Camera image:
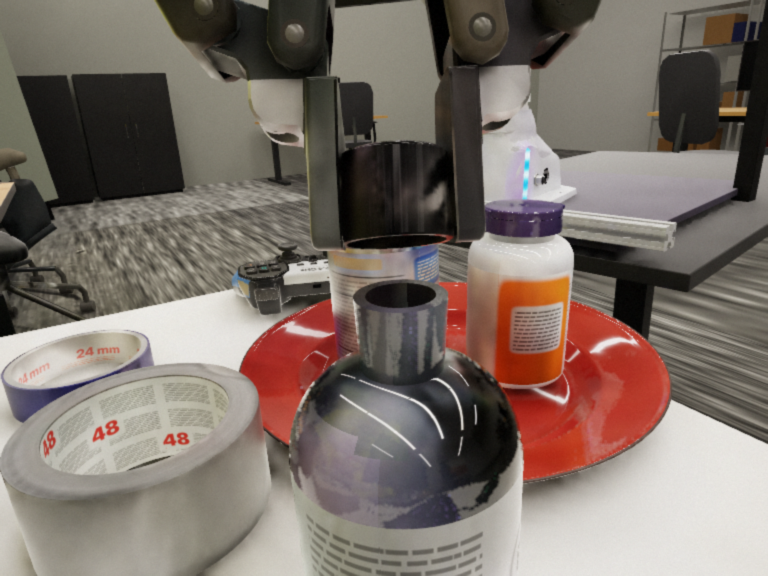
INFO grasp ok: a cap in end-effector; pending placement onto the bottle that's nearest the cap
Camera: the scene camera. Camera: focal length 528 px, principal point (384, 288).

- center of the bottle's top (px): (400, 294)
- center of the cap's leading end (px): (396, 242)
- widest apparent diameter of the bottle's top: 95 px
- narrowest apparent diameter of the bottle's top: 33 px
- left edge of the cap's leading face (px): (338, 246)
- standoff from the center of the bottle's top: 1.16 cm
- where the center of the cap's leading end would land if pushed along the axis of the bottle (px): (398, 289)
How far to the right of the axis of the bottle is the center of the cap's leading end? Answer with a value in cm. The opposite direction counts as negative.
-0.05
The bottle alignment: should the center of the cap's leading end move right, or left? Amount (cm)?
0.05 cm right
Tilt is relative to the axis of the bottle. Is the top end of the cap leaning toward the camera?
No
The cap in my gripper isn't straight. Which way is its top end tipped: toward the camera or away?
Away from the camera.
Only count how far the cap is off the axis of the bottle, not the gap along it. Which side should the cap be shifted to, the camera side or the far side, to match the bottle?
The camera side, 3.5 mm.
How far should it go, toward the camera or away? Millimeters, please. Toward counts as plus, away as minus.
+3.5 mm
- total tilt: 21°
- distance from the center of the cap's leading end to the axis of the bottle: 0.35 cm
